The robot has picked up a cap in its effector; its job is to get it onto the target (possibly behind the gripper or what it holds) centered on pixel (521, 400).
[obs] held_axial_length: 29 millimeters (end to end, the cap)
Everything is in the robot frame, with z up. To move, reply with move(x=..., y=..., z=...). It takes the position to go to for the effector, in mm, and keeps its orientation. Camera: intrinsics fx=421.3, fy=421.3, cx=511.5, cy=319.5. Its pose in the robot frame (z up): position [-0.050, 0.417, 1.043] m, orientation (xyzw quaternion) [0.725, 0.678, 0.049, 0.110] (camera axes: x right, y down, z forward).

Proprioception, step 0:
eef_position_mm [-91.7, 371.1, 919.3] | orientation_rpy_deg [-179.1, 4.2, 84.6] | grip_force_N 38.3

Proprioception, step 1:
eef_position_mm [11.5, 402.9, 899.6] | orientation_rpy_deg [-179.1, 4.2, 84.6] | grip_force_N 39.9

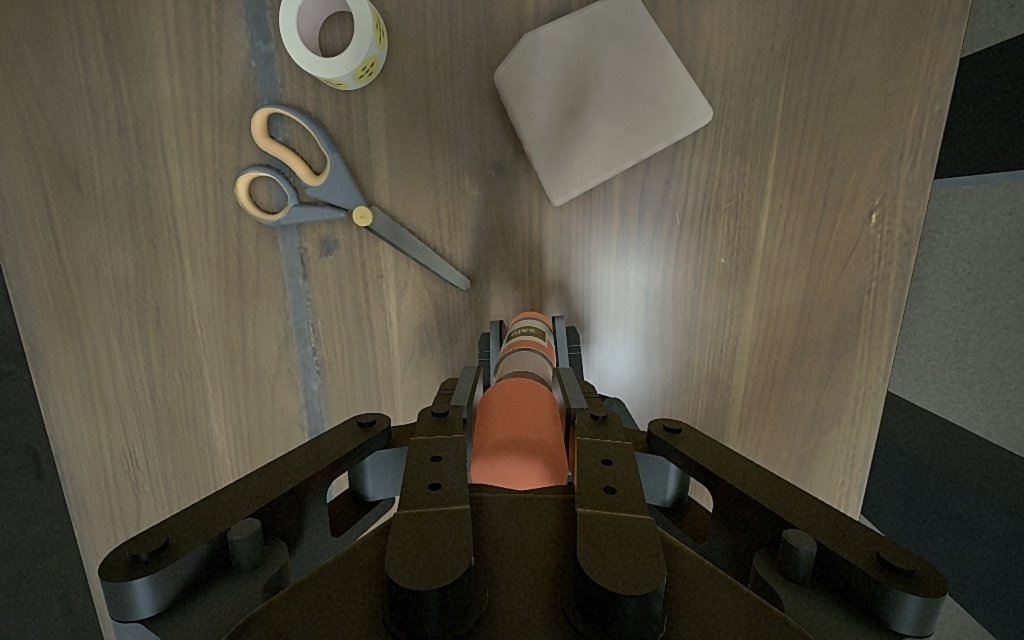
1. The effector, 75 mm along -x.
move(x=-63.5, y=402.9, z=899.6)
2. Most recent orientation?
[-179.1, 4.2, 84.6]
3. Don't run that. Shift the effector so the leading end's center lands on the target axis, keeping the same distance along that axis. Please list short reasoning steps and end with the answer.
Now at [11.5, 402.9, 899.6]
Move by [3.1, 0.1, 0.0]
x: 11.5 + 3.1 = 14.6
y: 402.9 + 0.1 = 403.0
z: 899.6 + 0.0 = 899.6
Final answer: move(x=14.6, y=403.0, z=899.6)
